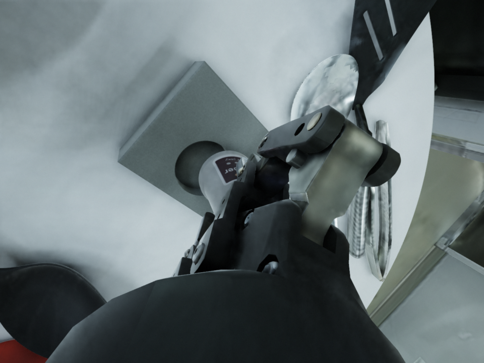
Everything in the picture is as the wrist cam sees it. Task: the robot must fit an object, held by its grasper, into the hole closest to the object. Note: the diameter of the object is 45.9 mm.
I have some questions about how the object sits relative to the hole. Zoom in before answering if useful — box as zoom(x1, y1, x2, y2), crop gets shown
zoom(120, 80, 280, 240)
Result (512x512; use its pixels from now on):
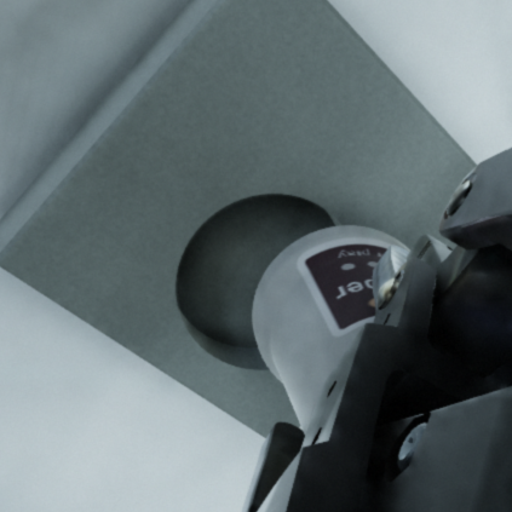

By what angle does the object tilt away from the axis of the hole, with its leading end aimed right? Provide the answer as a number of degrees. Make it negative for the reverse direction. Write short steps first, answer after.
Leading end at (342, 310)
10 mm back along its center line: (351, 327)
If it were straight, that would be at (355, 325)
The difference has a component of 4.1 px left
At about 3.98 px/mm, that's 4.1 / 3.98 = 1.0 mm
Its back end leans asin(1.0 / 10) = 6° that way, so its leading end points right
So: 6

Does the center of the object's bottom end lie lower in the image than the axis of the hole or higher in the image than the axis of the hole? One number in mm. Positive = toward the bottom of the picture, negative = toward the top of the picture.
5.3

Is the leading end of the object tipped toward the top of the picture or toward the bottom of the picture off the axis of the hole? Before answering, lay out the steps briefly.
Leading end at (342, 310)
10 mm back along its center line: (351, 327)
If it were straight, that would be at (355, 325)
The difference has a component of 1.7 px toward the bottom of the picture
At about 3.76 px/mm, that's 1.7 / 3.76 = 0.5 mm
Its back end leans asin(0.5 / 10) = 3° that way, so its leading end points toward the top of the picture
So: up
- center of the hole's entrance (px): (271, 285)
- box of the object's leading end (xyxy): [251, 223, 428, 388]
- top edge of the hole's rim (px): (265, 194)
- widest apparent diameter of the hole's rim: 187 px
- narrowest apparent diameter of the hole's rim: 171 px
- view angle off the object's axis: 29°
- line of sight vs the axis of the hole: 25°
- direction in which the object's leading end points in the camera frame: [-0.26, -0.44, 0.86]
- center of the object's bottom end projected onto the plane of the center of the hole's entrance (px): (331, 296)
